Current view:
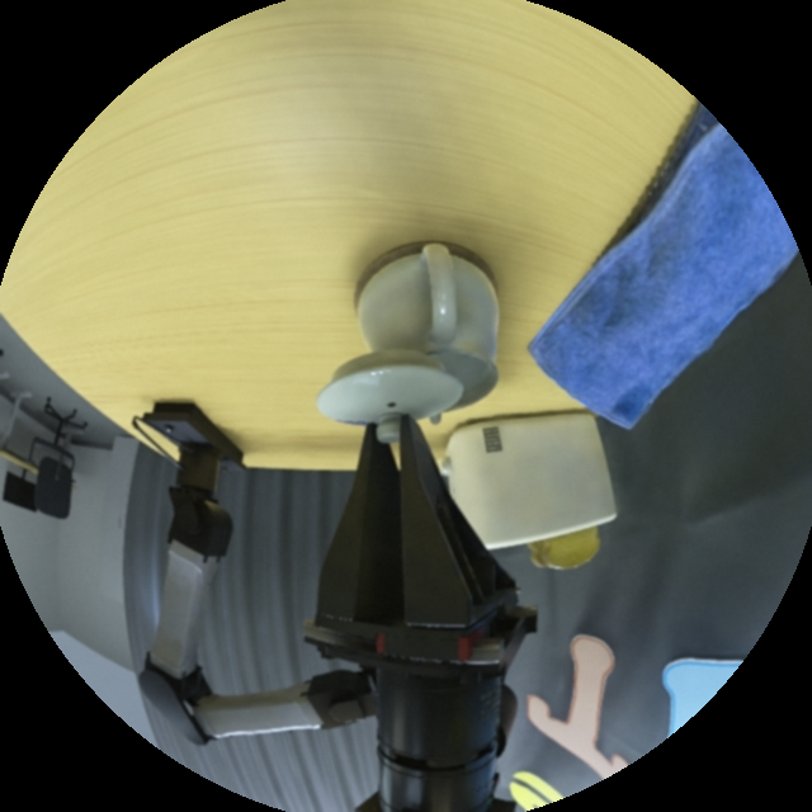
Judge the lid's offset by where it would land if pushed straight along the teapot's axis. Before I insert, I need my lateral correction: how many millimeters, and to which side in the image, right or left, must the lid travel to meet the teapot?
24.3 mm, right
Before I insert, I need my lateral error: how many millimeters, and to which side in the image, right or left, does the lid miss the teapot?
24.3 mm, left
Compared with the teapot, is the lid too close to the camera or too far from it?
Too close
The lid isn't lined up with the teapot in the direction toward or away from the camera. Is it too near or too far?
Too near
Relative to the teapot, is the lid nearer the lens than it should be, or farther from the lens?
Nearer
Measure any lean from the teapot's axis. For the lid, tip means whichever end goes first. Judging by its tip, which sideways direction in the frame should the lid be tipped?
Right
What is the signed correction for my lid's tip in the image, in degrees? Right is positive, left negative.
2°
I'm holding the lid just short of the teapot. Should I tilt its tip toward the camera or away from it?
Away from the camera.
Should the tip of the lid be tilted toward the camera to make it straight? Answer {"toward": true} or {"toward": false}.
{"toward": false}
